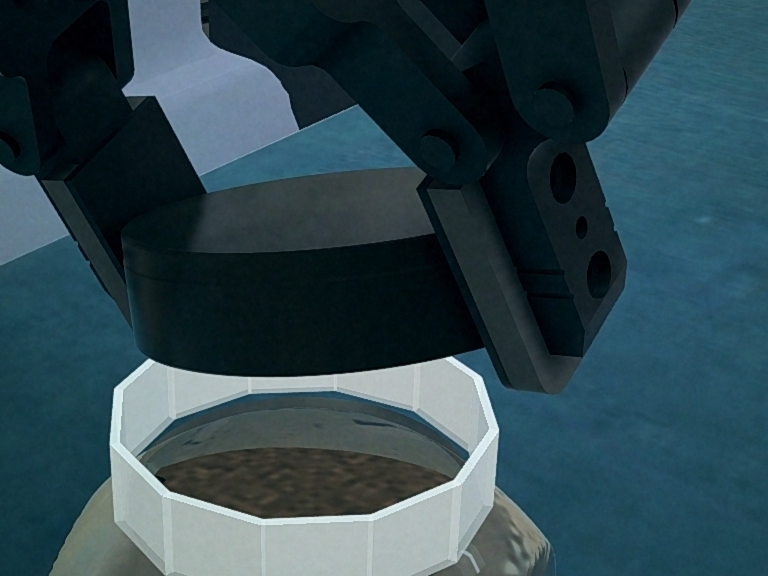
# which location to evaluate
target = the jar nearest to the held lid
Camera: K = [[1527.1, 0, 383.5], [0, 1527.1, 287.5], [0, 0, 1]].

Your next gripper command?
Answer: Swing the held lid's rear end 7.0° to the right and 14.8° toward the viewer, pivoting on its bottom. Move the held lid 6.7 mm to the left and 9.1 mm toward the viewer. Then slide it straight on.
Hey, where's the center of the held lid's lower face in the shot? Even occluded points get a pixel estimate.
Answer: (349, 313)
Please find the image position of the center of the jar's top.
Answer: (303, 408)
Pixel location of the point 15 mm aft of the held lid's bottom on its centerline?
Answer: (339, 217)
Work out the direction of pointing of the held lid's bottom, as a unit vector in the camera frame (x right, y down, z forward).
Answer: [0.10, 0.97, 0.23]
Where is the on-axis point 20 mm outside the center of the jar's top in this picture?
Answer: (304, 291)
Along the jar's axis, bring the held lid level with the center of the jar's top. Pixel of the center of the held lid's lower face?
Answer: (348, 377)
